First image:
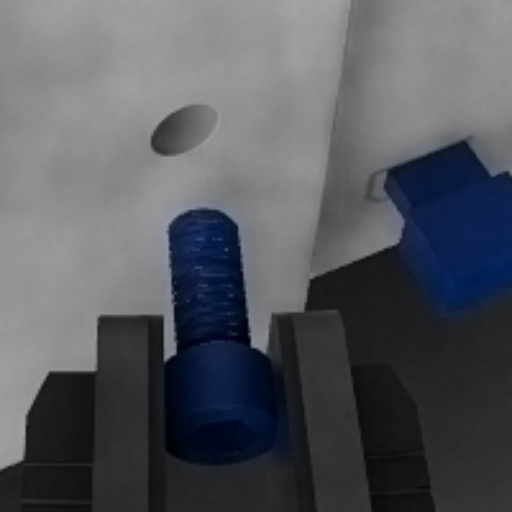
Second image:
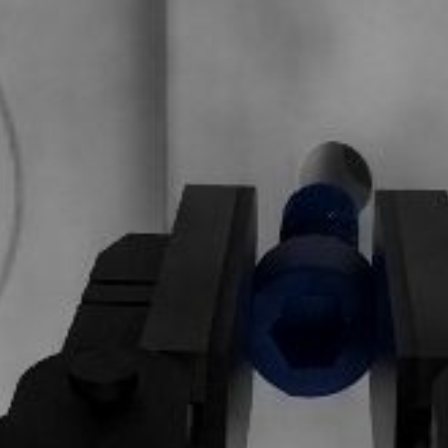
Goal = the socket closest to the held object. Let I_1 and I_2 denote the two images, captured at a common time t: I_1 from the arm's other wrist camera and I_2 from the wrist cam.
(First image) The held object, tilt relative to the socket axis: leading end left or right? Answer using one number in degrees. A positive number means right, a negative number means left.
18
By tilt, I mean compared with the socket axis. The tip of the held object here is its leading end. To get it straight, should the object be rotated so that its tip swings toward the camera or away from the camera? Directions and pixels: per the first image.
Toward the camera
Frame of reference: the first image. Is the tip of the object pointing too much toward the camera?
No
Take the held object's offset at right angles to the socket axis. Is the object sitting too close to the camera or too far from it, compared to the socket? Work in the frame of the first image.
Too close
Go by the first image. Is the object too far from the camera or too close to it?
Too close to the camera, by 1.5 mm.
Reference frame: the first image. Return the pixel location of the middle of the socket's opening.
(185, 131)
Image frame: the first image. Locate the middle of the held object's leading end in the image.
(203, 229)
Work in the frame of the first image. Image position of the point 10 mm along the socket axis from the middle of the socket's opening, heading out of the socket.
(220, 190)
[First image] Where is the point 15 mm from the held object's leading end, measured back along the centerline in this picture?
(212, 335)
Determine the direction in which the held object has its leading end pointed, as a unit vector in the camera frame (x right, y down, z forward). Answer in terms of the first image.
[-0.06, -0.79, 0.61]
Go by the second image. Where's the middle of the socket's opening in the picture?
(334, 180)
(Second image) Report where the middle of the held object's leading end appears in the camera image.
(320, 218)
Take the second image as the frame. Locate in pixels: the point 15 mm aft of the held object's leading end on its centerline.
(316, 275)
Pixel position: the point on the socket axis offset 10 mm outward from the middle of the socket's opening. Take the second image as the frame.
(300, 202)
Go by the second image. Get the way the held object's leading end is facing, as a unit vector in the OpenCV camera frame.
[0.03, -0.16, 0.99]
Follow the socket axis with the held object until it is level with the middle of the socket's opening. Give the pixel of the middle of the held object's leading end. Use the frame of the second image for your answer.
(368, 186)
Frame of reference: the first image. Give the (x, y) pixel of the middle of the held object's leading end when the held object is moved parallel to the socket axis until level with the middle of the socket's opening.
(153, 141)
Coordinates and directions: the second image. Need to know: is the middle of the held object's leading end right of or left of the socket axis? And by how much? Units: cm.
0.43 cm right
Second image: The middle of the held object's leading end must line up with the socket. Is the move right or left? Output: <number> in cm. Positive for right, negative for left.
-0.43
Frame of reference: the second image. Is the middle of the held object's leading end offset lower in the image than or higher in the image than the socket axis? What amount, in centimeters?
0.03 cm lower
